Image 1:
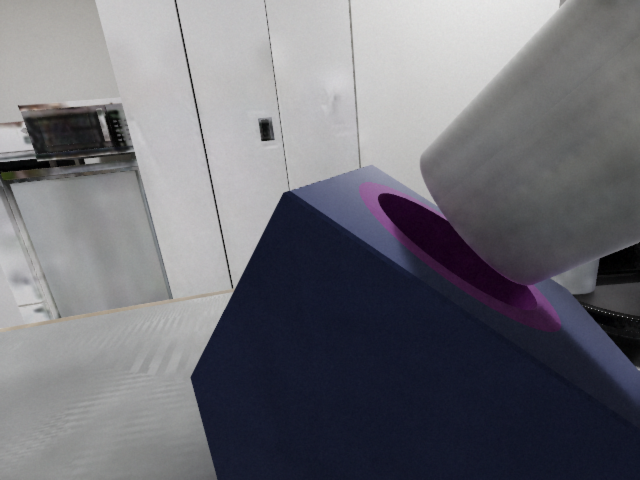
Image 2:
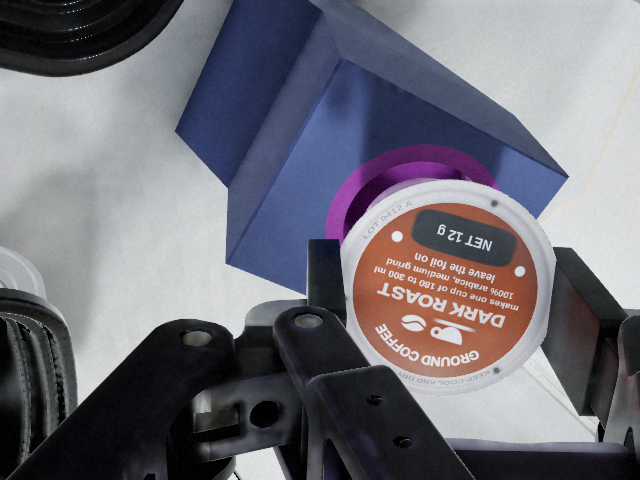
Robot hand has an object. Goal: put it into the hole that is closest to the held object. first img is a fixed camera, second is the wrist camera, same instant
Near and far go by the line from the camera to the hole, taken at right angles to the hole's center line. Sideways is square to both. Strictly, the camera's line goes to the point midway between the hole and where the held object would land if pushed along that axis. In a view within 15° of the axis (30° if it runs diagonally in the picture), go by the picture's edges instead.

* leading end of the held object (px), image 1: (474, 215)
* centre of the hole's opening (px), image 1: (453, 242)
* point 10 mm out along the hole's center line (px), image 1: (482, 208)
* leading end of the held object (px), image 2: (422, 242)
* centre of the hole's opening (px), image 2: (415, 227)
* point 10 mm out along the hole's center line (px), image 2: (422, 245)
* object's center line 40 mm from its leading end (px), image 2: (441, 286)
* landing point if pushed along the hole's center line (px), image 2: (416, 228)
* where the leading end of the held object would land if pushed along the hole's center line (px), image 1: (452, 242)
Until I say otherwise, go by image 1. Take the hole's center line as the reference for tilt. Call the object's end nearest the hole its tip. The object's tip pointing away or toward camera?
away
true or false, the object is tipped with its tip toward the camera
false
